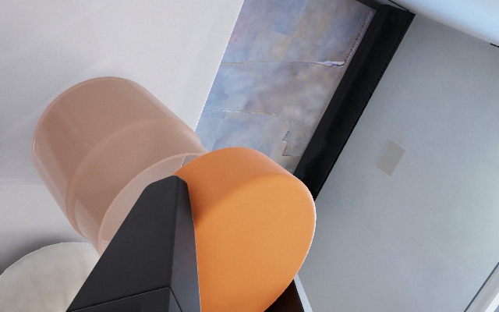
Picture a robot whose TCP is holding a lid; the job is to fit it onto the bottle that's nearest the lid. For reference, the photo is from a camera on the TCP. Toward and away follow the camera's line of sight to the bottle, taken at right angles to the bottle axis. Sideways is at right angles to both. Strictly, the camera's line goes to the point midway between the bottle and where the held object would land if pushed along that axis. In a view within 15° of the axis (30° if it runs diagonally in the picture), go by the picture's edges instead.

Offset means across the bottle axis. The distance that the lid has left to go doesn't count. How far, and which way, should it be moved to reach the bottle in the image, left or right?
7 mm left
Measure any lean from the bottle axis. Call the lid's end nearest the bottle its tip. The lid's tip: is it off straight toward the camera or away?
Away, by 6.6°.
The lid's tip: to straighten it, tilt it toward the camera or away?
Toward, by 6.6°.
